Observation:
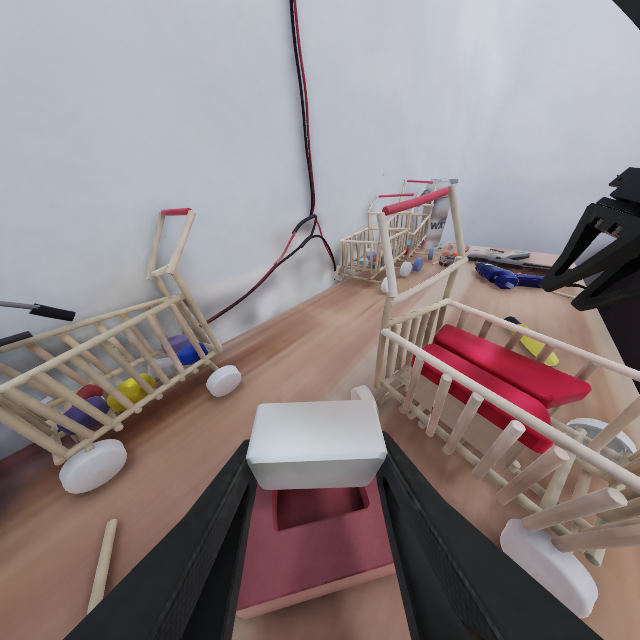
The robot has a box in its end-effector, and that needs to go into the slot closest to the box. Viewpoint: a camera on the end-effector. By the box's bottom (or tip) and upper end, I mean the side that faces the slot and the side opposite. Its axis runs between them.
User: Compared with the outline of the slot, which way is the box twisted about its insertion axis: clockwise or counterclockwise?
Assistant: It's twisted clockwise.
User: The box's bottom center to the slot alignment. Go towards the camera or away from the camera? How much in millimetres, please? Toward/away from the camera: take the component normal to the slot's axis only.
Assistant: 0 mm
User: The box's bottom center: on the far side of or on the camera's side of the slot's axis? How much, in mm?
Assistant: 0 mm
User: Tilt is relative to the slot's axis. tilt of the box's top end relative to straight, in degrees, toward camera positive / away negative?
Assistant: +5°
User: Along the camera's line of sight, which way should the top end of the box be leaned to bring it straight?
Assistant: Away from the camera
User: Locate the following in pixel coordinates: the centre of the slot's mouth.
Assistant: (319, 492)
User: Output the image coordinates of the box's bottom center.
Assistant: (316, 460)
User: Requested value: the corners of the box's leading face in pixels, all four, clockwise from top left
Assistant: (271, 438), (360, 434), (370, 487), (263, 491)
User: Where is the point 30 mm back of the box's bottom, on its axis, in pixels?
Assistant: (314, 429)
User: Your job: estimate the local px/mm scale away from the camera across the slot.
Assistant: 2.1
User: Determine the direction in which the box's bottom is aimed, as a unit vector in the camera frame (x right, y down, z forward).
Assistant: [0.03, 0.81, 0.59]
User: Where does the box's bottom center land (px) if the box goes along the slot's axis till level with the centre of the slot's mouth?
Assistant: (319, 492)
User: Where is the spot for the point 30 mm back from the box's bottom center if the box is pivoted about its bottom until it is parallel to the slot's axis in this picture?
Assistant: (313, 423)
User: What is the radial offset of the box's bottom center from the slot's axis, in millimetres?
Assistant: 0 mm
